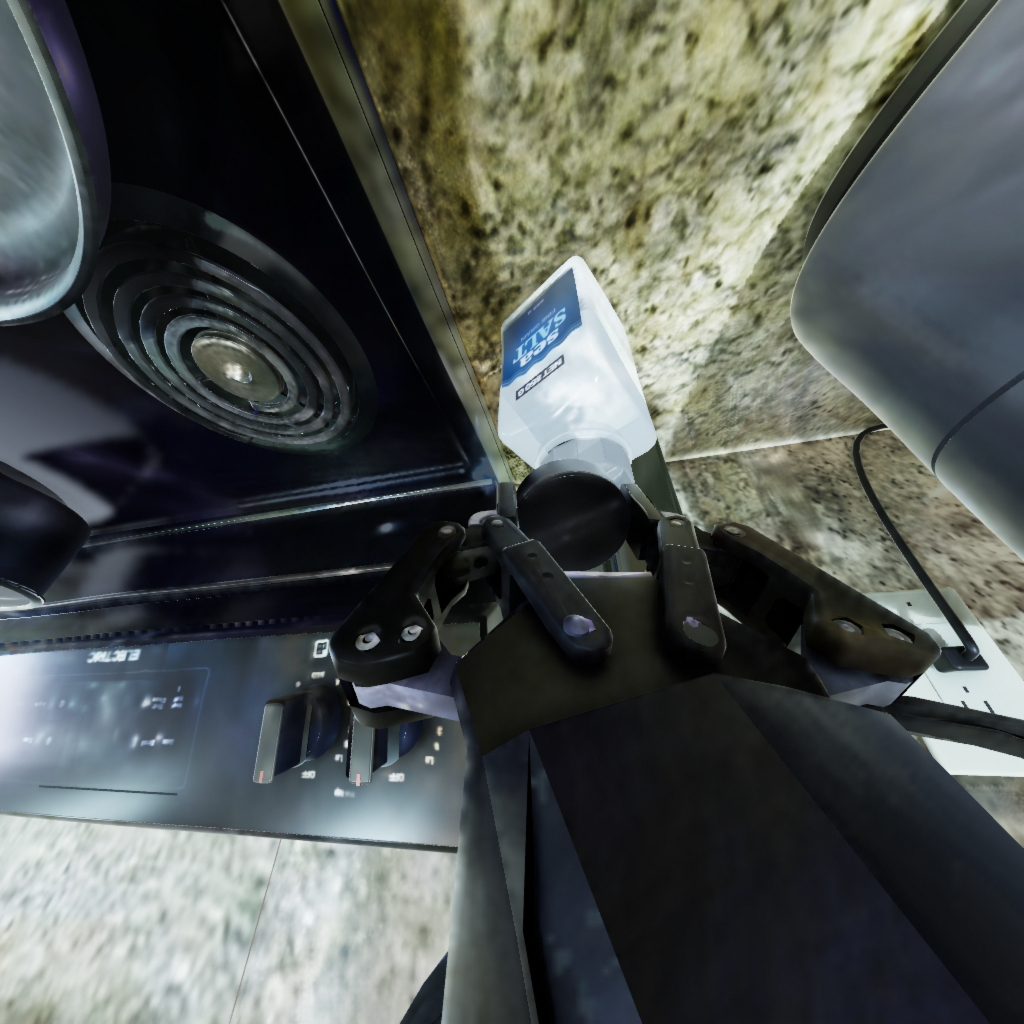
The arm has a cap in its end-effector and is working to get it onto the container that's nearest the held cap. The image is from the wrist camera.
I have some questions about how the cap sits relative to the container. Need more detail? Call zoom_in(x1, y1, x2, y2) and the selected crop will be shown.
zoom_in(420, 360, 650, 590)
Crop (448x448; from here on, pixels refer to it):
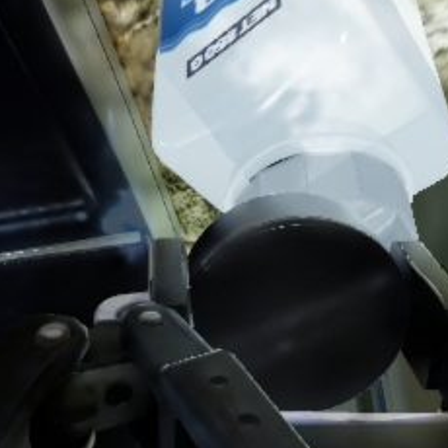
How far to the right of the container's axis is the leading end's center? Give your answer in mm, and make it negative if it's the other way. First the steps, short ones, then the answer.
Leading end at (283, 290), container at (324, 255)
Gap along the axis ≈ 12.9 mm
Pushed straight on, it lands at (279, 251)
Its miss has a component of 44.1 px to the left
Scale that way ≈ 3.69 px/mm
Offset = 44.1 / 3.69 = 12.0 mm
Answer: -12.0
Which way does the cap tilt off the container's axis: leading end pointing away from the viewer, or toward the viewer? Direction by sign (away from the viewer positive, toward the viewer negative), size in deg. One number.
+27
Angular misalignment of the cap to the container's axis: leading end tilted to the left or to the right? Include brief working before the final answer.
Leading end at (283, 290)
10 mm back along its center line: (289, 310)
If it were straight, that would be at (286, 323)
The difference has a component of 4.6 px to the right
At about 4.01 px/mm, that's 4.6 / 4.01 = 1.1 mm
Its tail end leans asin(1.1 / 10) = 6° that way, so its leading end points to the left
Answer: left
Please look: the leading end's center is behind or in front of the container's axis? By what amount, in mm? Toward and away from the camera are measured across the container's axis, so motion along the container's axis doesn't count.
4.9 mm in front
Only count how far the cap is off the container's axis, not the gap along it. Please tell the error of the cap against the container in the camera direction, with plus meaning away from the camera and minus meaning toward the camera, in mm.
-4.9 mm
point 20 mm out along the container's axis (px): (333, 317)
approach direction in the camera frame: [0.00, -0.84, 0.54]
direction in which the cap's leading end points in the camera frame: [-0.01, -0.50, 0.87]
